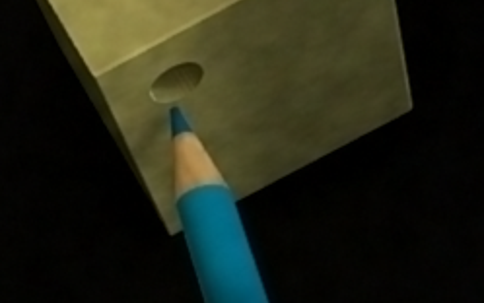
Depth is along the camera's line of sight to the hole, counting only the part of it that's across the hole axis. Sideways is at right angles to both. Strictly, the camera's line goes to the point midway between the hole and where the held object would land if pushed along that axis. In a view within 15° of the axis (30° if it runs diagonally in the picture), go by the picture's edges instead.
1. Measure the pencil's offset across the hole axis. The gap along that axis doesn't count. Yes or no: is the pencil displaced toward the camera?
No
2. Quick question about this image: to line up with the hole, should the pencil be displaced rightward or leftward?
It should be displaced rightward.
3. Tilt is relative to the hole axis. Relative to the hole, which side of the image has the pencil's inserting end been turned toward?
Right
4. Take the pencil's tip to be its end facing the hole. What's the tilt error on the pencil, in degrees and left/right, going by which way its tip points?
12° right
